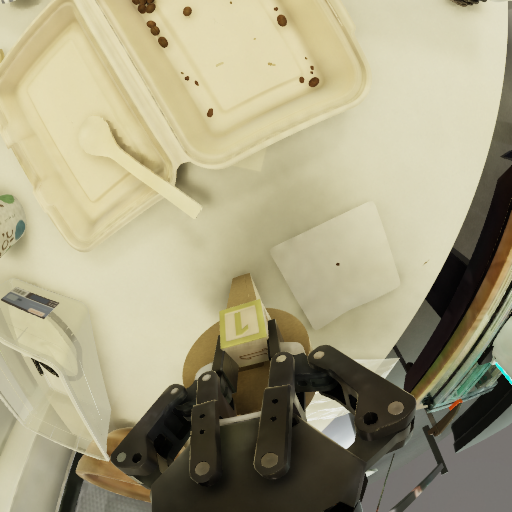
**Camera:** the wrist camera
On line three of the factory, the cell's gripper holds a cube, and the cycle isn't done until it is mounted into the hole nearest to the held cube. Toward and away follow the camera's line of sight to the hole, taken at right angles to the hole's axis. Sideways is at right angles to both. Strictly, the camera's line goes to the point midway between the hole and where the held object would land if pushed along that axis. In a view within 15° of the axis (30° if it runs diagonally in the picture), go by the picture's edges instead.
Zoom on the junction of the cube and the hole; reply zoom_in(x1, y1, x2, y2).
zoom_in(200, 280, 340, 420)
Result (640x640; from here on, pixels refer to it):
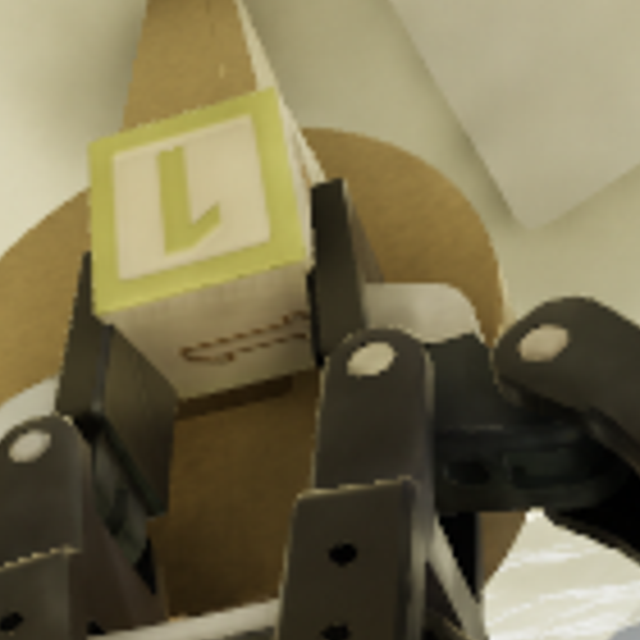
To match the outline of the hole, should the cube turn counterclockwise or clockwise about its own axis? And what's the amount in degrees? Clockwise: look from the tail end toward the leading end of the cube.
0.3 degrees clockwise
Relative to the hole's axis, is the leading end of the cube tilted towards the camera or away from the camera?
away
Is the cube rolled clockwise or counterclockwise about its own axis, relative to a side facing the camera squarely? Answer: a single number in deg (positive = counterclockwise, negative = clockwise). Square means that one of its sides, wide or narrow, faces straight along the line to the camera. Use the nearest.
-21.1
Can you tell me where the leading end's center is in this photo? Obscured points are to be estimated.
(260, 296)
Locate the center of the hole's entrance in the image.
(190, 337)
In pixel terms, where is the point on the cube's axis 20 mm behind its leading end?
(216, 230)
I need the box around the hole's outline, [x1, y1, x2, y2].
[95, 240, 293, 439]
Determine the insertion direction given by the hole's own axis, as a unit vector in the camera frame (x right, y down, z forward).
[0.33, 0.83, 0.46]
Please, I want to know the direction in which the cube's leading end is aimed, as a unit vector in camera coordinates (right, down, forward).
[0.31, 0.72, 0.62]
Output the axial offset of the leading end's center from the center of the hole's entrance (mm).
3.9
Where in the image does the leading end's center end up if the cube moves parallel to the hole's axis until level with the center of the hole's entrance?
(268, 311)
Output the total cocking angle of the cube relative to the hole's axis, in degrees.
11.2
